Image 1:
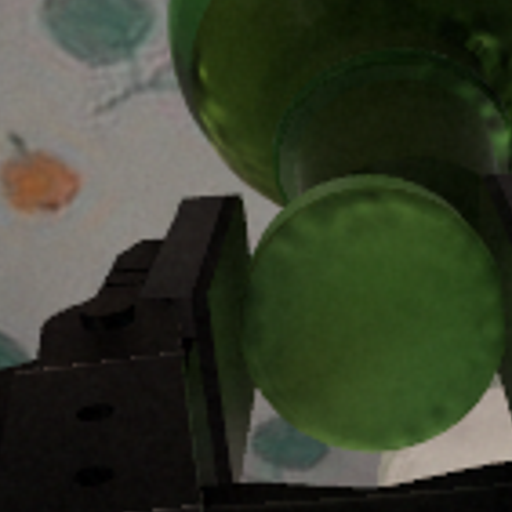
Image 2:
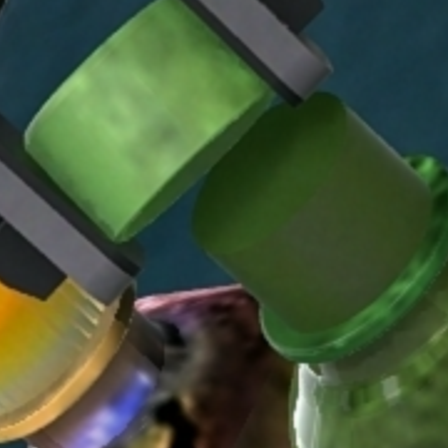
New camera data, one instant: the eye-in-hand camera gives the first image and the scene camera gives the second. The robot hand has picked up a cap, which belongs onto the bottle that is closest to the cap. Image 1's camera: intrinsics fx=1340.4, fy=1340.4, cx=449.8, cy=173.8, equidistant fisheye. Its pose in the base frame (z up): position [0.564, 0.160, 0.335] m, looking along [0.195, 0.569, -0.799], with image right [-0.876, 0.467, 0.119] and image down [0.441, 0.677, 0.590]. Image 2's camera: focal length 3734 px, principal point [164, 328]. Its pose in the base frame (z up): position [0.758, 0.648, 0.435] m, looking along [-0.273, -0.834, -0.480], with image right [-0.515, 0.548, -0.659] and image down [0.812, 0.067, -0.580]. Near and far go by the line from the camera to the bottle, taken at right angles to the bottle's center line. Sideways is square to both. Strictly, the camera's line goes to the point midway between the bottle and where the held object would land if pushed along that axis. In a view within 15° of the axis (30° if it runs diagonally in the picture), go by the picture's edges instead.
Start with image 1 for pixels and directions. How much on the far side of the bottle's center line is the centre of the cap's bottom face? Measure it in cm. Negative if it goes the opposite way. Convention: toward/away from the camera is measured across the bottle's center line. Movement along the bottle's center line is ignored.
0.08
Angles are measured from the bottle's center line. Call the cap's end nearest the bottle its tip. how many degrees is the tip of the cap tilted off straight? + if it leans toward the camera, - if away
-33°
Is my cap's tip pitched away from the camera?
Yes.
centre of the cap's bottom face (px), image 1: [368, 298]
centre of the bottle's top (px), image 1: [407, 243]
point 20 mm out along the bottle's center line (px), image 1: [424, 356]
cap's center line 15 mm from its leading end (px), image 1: [373, 319]
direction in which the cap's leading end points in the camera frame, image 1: [-0.09, -0.06, 0.99]
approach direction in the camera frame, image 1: [-0.12, -0.59, 0.80]
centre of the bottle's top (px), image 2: [268, 171]
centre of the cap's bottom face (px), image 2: [198, 166]
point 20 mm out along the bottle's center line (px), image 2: [164, 76]
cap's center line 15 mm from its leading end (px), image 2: [116, 81]
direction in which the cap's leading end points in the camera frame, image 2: [0.69, 0.72, -0.06]
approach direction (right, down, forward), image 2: [0.66, 0.58, 0.48]
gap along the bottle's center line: 0.82 cm
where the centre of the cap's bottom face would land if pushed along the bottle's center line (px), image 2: [240, 204]
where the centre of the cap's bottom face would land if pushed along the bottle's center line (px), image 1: [363, 254]
